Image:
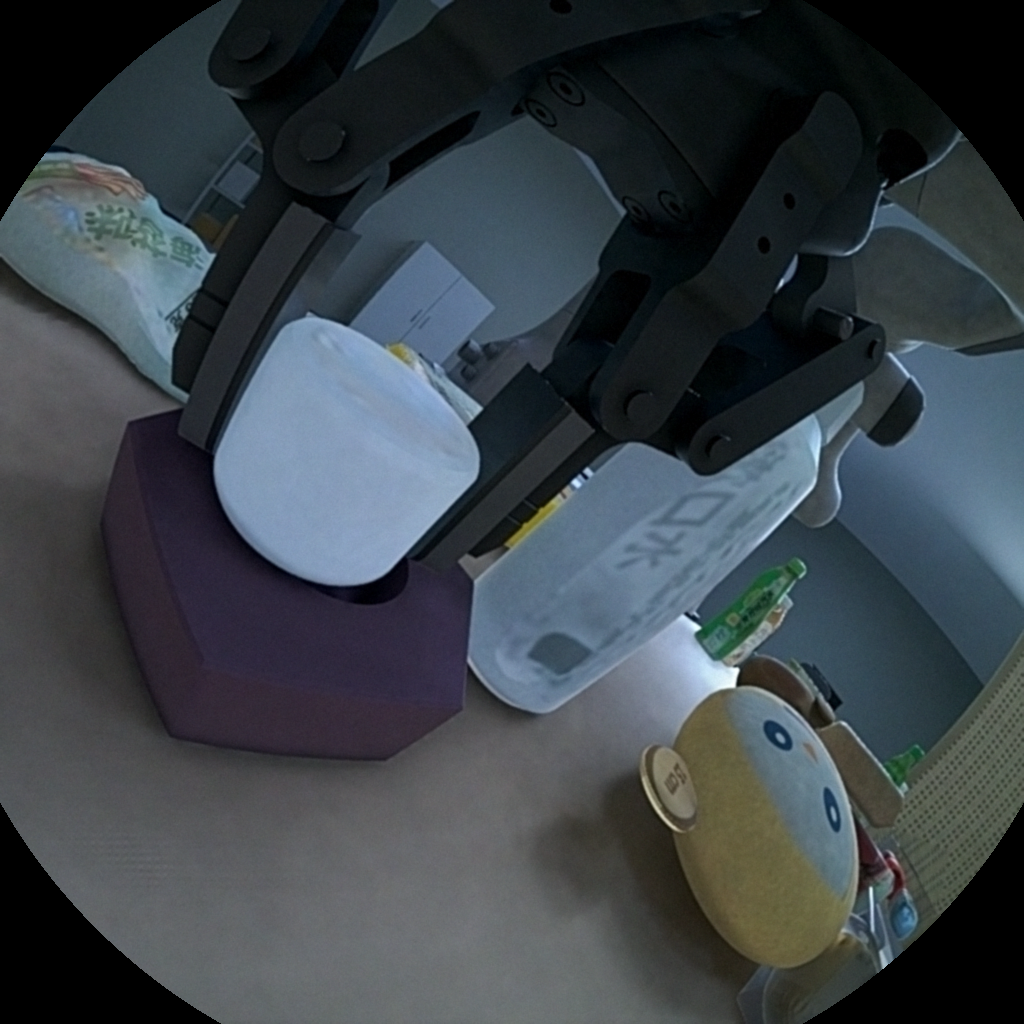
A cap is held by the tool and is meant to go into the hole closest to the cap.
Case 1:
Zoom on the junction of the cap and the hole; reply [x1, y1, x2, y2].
[90, 270, 490, 670]
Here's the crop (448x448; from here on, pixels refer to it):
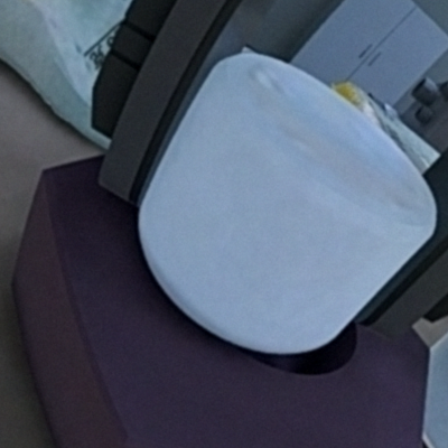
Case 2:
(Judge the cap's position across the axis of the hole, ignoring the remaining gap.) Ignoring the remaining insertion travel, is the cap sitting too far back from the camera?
No.
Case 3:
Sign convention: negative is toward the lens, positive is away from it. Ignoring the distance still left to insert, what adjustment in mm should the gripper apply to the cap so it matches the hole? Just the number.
4
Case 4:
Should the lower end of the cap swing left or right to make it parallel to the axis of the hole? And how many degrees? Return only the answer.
1.2° left
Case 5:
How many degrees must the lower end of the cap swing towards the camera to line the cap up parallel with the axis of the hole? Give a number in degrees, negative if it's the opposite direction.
+4.8
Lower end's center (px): (246, 256)
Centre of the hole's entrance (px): (268, 280)
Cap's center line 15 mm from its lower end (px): (297, 184)
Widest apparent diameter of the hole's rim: 225 px
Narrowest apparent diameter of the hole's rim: 122 px
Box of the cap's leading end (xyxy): [136, 175, 342, 358]
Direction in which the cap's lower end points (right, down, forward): [-0.69, 0.65, 0.31]
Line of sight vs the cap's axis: 54.5°
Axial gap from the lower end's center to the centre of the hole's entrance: 4 mm
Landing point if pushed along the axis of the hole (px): (235, 272)
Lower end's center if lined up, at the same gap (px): (280, 265)
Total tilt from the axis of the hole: 4.9°
